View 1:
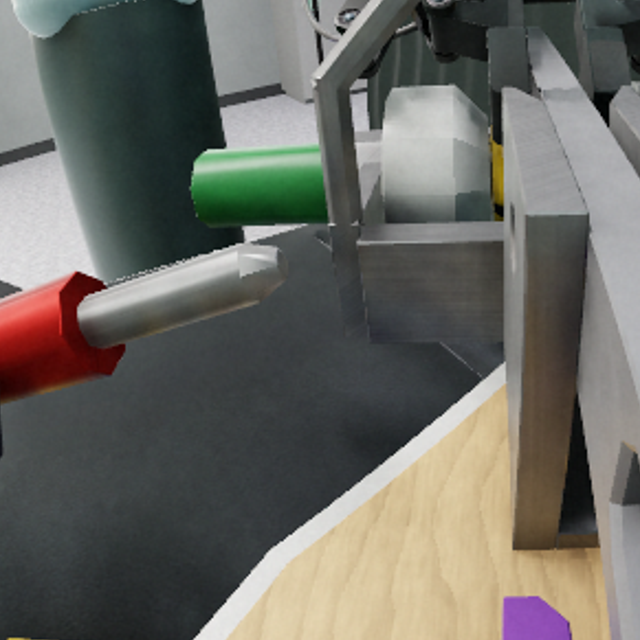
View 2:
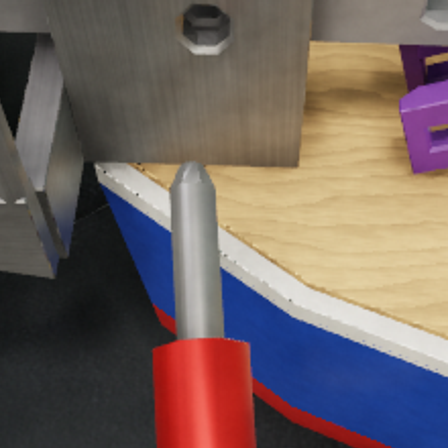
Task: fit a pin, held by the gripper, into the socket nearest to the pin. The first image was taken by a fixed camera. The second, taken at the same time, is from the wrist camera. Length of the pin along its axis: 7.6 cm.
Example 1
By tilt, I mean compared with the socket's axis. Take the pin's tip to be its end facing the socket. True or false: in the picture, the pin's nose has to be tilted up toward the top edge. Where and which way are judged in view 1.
False
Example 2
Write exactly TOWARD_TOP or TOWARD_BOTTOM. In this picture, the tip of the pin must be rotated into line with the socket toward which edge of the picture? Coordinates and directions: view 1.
TOWARD_BOTTOM
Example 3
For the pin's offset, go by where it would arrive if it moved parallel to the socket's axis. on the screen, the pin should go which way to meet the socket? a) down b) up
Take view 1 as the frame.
b
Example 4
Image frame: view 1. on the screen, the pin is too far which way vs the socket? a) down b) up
a
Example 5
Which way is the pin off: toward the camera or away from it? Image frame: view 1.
Away from the camera, 1.3 mm.
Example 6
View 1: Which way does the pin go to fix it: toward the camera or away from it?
Toward the camera, 1.3 mm.
